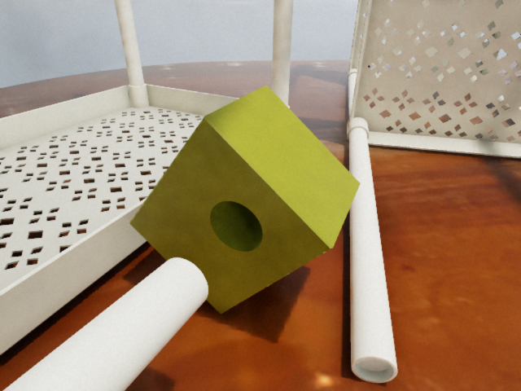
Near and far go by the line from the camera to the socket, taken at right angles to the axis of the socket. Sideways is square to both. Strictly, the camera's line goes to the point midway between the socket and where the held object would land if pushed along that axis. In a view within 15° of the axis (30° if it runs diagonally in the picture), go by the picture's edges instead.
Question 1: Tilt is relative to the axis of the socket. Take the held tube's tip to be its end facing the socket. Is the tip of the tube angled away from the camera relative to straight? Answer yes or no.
yes

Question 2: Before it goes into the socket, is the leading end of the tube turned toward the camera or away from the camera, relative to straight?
away

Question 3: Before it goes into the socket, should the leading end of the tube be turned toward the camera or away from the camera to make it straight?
toward
